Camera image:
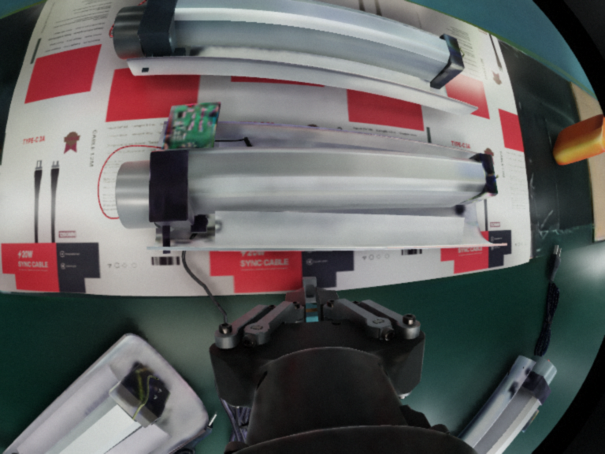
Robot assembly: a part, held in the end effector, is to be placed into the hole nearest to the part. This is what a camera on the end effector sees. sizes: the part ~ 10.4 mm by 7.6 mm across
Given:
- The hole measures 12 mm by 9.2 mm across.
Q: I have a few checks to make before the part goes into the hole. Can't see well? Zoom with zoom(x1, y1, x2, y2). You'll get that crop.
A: zoom(260, 240, 360, 340)
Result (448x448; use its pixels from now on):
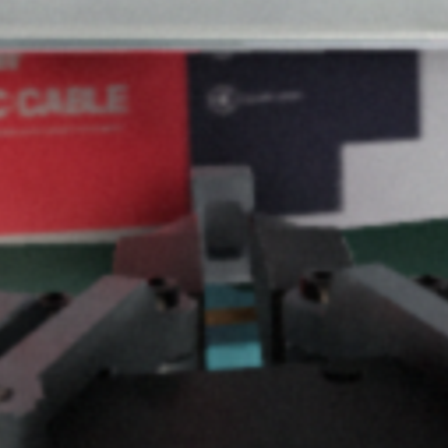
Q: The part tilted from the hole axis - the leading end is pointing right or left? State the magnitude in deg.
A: 0 degrees
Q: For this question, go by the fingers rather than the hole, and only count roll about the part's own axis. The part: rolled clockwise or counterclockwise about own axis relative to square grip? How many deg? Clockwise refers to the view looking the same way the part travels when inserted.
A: Can't tell exactly from this view: probably between 18 degrees clockwise and 11 degrees counterclockwise. I'd look again from closer, or from another side.
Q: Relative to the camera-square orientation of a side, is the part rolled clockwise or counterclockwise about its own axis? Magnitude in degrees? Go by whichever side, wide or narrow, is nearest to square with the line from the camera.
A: Can't tell exactly from this view: probably between 16 degrees clockwise and 12 degrees counterclockwise. I'd look again from closer, or from another side.
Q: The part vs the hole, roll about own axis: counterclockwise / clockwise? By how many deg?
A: Can't tell exactly from this view: probably between 18 degrees clockwise and 10 degrees counterclockwise. A closer look or another angle would help.
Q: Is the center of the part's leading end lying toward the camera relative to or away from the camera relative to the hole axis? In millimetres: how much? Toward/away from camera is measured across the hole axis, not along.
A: Can't tell exactly from this view: probably between 7.0 mm toward and 4.0 mm away. A closer look or another angle would help.
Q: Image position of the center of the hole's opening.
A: [225, 316]
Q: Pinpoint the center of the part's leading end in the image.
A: [224, 277]
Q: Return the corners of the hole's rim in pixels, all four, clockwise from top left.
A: [188, 311], [253, 307], [263, 320], [196, 325]
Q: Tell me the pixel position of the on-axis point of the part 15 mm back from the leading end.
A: [221, 196]
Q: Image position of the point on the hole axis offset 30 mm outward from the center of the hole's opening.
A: [221, 152]
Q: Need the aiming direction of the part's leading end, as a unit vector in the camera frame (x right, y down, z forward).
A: [0.03, 1.00, 0.07]
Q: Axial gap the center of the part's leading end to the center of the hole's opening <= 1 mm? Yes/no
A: no
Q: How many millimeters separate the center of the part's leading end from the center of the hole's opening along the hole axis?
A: 7.7 mm
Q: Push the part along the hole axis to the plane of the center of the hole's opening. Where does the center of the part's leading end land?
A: [225, 319]
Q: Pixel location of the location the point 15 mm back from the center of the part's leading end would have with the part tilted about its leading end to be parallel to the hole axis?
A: [221, 194]
